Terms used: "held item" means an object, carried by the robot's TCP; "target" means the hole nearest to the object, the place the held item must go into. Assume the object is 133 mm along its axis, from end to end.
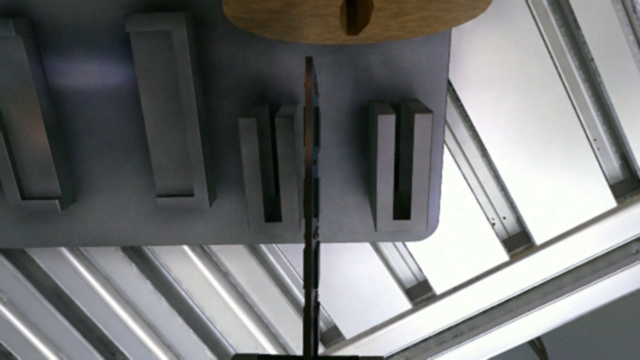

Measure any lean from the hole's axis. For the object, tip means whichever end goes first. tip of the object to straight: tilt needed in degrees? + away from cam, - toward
-4°
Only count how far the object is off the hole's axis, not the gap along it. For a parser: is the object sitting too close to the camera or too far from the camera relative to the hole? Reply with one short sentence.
It is too far from the camera.
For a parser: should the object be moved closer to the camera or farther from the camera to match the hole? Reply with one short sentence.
It should be moved closer to the camera.
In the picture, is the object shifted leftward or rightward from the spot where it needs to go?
It's shifted leftward.
